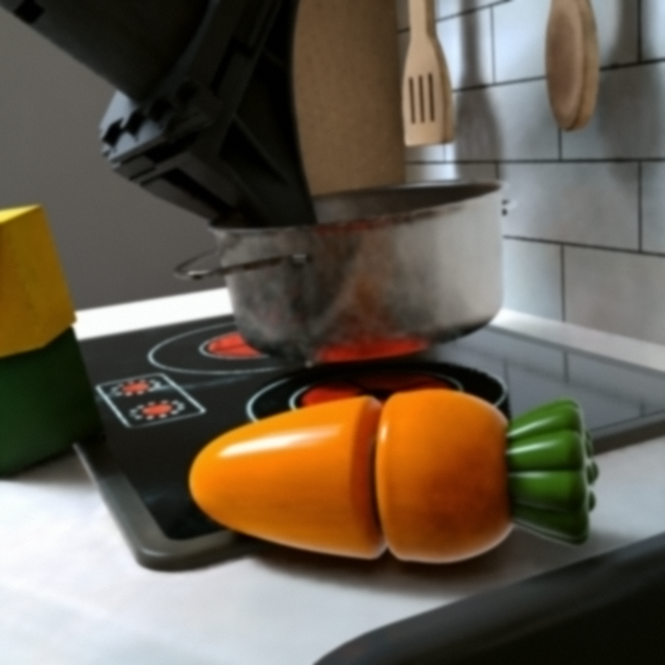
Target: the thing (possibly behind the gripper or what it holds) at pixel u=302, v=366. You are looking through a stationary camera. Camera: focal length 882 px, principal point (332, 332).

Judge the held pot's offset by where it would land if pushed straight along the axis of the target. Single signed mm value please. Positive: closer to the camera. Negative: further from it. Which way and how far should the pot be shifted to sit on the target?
5.8

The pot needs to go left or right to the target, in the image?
Left

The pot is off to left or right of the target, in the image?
Right

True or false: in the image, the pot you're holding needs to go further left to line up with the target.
True

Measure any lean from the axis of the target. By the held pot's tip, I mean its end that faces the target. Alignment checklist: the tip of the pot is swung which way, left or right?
right

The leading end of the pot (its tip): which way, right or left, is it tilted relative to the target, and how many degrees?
Right, 2°
